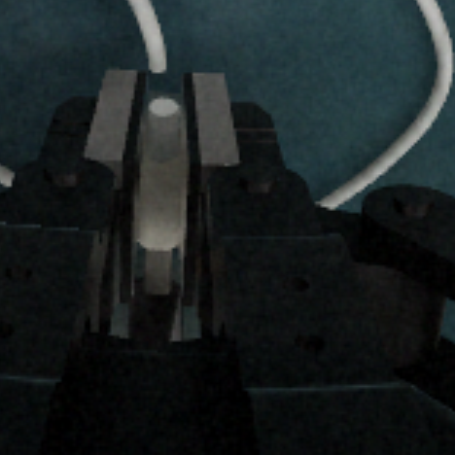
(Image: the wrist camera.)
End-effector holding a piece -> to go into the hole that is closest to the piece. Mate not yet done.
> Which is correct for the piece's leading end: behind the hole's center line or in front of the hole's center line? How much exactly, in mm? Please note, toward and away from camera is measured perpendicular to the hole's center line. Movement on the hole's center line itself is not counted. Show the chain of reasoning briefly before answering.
Leading end at [157, 266], hole at [155, 318]
Gap along the axis ≈ 2.4 mm
Pushed straight in, it lands at [156, 274]
Its miss has a component of 43.4 px away from the viewer
Scale that way ≈ 4.57 px/mm
Offset = 43.4 / 4.57 = 9.5 mm
Final answer: 9.5 mm behind
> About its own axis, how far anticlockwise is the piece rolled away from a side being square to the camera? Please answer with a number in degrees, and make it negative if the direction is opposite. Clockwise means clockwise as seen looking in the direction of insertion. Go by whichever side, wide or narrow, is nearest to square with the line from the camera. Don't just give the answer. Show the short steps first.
Across its leading end, its midline runs from [144, 265] to [171, 266]
Square to the camera, that would run from [144, 265] to [171, 266]
So it's rolled about 0°
Final answer: 0
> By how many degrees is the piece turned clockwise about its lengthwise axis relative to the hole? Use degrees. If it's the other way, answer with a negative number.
+1
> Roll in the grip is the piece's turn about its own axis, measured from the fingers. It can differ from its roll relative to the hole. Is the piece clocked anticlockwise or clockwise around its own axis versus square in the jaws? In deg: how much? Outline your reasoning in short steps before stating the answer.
Across its leading end, its midline runs from [144, 265] to [171, 266]
Square in the fingers, that would run from [144, 265] to [171, 266]
So it's rolled about 0°
Final answer: 0°
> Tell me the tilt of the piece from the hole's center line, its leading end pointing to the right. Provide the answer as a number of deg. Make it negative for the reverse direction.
+4
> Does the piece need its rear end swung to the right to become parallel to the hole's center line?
yes
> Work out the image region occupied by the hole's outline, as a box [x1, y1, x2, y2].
[129, 281, 180, 357]
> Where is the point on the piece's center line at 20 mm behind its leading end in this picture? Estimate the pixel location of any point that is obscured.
[160, 186]
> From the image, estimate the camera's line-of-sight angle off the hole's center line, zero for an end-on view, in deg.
37
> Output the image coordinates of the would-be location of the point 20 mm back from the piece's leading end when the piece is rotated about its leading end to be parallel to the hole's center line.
[170, 186]
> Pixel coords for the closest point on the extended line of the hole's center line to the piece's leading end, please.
[156, 310]
